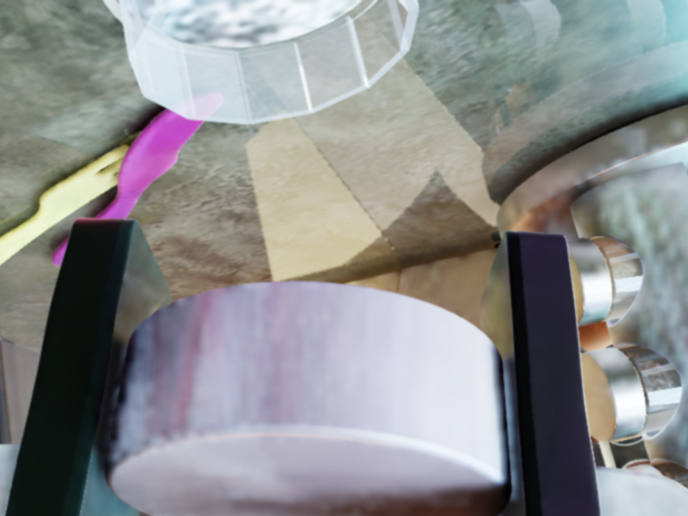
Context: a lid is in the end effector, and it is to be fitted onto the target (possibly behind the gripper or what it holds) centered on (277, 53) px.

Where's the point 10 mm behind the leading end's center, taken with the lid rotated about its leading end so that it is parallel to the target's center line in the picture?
[333, 459]

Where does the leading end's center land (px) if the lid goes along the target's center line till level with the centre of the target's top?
[251, 66]

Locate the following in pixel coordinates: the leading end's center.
[315, 372]

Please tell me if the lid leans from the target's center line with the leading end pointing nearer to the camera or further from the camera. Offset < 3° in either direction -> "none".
further

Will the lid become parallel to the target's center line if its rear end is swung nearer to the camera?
no

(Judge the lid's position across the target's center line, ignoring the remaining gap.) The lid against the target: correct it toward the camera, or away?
toward the camera

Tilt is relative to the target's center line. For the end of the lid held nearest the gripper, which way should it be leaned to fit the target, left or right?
right

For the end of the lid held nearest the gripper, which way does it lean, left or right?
left

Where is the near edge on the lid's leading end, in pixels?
[306, 279]

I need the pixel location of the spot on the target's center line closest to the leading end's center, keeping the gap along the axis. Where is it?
[345, 364]

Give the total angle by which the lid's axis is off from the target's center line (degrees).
20.7
